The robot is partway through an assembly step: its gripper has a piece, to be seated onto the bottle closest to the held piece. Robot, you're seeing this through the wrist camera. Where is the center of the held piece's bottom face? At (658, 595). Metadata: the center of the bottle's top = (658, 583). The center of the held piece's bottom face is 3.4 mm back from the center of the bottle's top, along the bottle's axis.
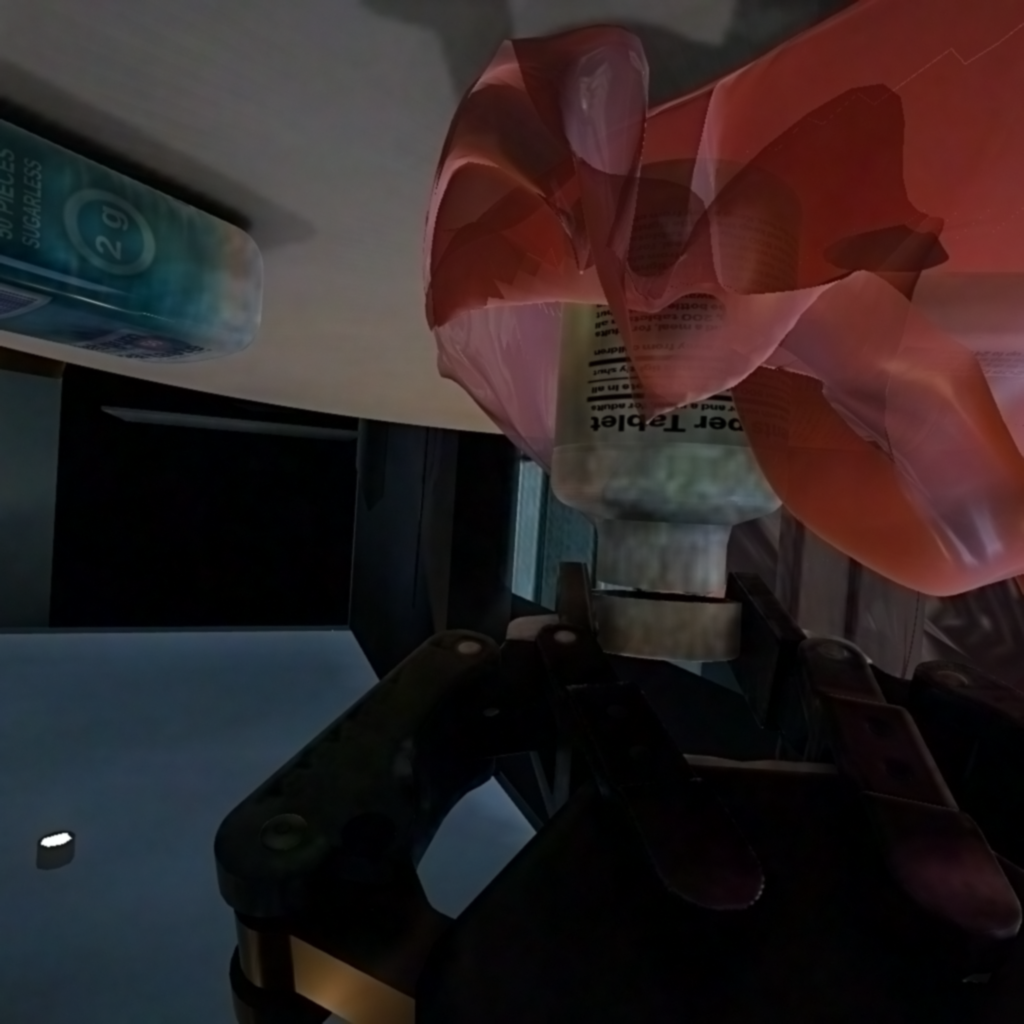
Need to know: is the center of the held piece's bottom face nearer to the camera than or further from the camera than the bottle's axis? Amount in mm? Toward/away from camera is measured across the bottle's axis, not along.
Unclear from this view: probably between 6.0 mm nearer and 5.0 mm further. A closer look or another angle would help.

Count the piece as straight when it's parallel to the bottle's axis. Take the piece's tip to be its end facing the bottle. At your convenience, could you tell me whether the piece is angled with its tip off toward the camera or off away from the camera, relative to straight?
Away

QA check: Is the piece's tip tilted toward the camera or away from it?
The tip is tilted 4° away from the camera.

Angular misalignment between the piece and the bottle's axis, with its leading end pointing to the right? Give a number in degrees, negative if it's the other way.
-1

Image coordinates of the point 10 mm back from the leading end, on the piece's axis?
(656, 636)

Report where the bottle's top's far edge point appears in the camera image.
(659, 576)

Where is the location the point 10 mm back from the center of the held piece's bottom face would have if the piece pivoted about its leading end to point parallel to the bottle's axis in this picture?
(656, 635)

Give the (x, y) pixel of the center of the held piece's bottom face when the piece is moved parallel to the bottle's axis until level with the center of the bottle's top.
(659, 582)
